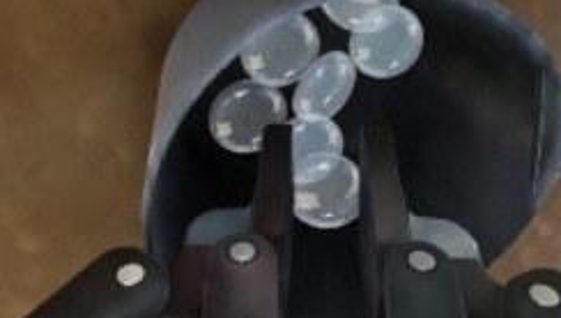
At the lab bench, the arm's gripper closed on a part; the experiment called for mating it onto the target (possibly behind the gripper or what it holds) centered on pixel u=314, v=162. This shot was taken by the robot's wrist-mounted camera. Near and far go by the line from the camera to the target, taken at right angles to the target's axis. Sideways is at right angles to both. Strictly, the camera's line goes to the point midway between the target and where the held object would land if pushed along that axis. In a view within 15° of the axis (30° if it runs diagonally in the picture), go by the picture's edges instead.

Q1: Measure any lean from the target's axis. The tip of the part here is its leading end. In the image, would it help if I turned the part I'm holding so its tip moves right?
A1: No
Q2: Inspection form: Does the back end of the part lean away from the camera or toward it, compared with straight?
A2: The back end leans 11° toward the camera.
